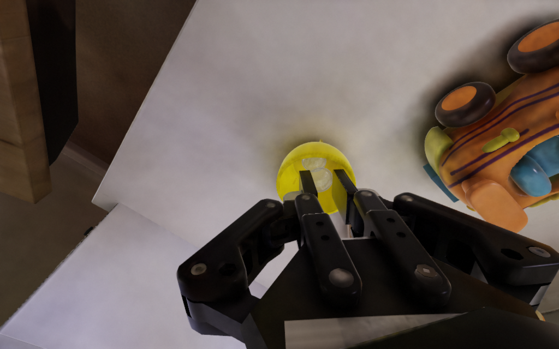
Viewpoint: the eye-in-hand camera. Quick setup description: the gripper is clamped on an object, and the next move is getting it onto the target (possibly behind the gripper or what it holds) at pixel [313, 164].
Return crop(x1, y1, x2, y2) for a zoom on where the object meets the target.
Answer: crop(260, 110, 360, 210)
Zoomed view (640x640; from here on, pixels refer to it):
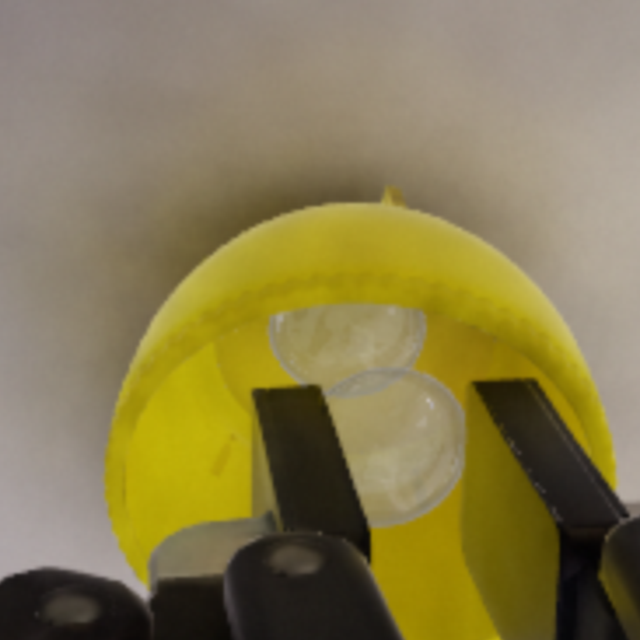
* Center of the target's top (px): (346, 351)
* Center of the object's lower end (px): (378, 435)
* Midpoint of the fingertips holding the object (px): (385, 467)
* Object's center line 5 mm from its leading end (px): (386, 461)
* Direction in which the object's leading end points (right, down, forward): [-0.04, -0.56, 0.83]
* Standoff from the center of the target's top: 24 mm
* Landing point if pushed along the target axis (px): (375, 320)
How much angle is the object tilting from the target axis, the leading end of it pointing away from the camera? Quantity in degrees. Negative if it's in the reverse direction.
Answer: 1
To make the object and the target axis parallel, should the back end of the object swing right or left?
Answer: Left
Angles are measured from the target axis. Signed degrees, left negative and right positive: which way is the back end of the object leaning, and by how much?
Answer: +9°
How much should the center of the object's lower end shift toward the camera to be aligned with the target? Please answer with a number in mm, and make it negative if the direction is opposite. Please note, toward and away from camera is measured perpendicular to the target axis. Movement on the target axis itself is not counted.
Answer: -4
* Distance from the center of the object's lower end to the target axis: 6 mm
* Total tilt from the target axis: 9 deg
